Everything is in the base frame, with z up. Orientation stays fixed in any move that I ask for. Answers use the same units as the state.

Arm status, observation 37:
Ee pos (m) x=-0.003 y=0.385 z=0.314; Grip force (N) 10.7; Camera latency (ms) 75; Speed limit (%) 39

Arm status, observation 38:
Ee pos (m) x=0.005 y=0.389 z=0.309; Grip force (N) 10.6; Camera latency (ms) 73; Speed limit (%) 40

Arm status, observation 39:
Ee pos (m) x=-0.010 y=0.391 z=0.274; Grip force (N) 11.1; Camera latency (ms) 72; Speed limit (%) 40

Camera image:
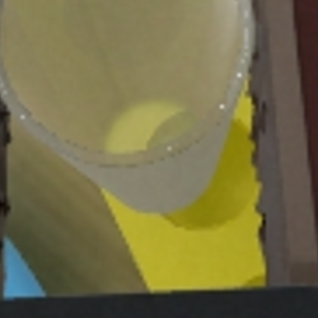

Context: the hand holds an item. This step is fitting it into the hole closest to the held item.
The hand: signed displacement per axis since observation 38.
x=-0.015 y=0.002 z=-0.035

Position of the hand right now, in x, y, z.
x=-0.010 y=0.391 z=0.274

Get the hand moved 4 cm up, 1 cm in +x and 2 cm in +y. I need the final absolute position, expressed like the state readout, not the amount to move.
x=0.000 y=0.411 z=0.314
